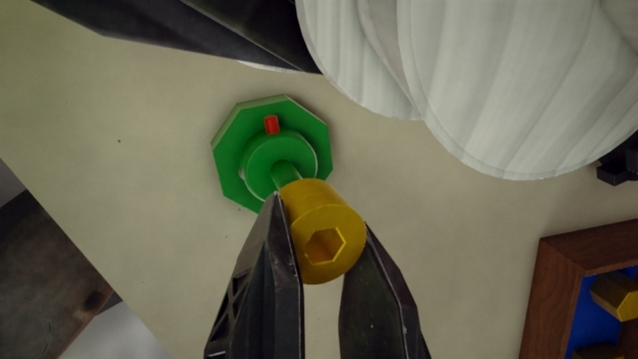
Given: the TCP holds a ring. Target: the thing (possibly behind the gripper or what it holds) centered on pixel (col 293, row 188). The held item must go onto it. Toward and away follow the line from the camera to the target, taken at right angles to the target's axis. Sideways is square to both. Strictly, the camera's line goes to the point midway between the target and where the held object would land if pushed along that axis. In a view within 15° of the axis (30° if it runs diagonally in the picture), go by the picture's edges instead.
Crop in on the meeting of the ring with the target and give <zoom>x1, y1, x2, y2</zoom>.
<zoom>240, 150, 380, 290</zoom>
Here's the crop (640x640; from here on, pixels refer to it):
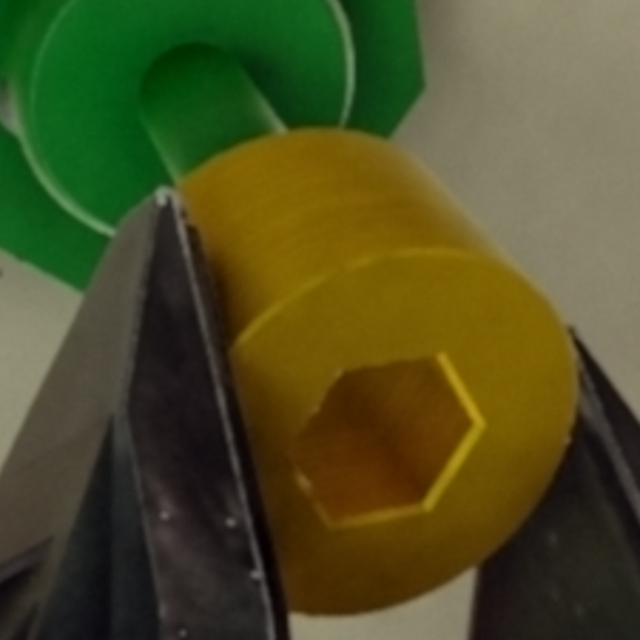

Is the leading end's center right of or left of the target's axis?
left

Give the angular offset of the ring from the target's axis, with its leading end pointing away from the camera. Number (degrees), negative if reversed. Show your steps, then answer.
If it were straight, the ring would be seen about 30° from end-on
It's seen about 37° from end-on
Its rear end leans 37 - 30 = 7° farther from the camera, so its leading end points closer to the camera
Final answer: -7

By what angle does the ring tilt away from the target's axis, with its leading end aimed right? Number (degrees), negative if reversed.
-3

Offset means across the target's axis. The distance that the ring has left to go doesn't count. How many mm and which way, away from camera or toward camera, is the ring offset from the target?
1.5 mm away from the camera.

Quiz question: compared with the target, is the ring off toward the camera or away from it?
Away from it
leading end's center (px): (288, 304)
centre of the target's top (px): (243, 177)
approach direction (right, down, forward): [-0.29, -0.37, 0.89]
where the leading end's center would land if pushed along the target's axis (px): (231, 206)
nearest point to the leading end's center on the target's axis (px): (302, 273)
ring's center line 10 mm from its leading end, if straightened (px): (329, 374)
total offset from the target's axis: 2.4 mm
